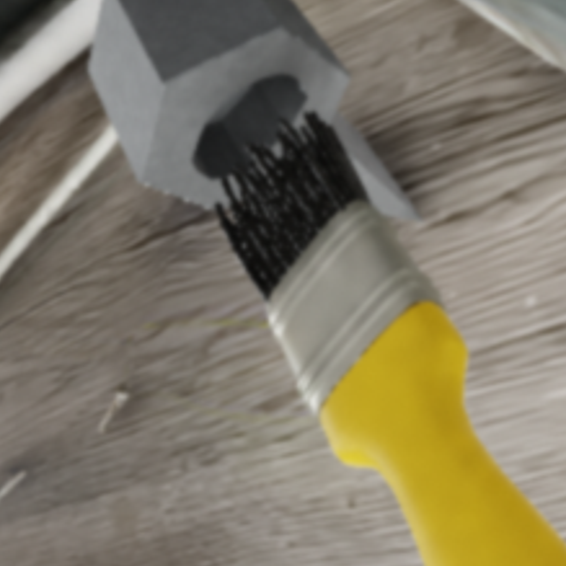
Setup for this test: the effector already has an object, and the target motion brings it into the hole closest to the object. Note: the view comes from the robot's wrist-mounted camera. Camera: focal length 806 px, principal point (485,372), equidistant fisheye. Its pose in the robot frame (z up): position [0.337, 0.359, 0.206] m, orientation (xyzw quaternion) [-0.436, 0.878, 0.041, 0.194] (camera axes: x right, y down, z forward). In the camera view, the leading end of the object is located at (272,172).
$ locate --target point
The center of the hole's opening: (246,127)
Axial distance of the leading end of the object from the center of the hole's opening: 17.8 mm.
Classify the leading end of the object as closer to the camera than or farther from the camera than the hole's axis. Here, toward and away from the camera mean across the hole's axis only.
Closer
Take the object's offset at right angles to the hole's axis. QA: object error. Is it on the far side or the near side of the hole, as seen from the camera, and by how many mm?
Near side, 4.7 mm
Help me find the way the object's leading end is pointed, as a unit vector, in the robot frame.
[0.95, 0.07, -0.30]
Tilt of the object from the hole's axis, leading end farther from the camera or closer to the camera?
Farther
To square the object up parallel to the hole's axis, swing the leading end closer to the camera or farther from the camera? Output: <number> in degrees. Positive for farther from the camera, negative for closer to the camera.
-18
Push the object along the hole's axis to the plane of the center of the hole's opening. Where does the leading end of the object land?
(237,116)
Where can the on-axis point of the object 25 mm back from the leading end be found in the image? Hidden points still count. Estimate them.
(311,243)
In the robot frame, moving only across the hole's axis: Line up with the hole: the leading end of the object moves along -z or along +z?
-z
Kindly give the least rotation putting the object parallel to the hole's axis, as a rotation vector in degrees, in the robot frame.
[0, -18, -4]
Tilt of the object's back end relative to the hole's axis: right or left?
Left
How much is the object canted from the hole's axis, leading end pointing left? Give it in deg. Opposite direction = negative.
-2
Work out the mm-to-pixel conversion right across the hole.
4.7
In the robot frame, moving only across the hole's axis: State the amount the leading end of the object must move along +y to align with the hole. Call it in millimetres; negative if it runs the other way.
1.3
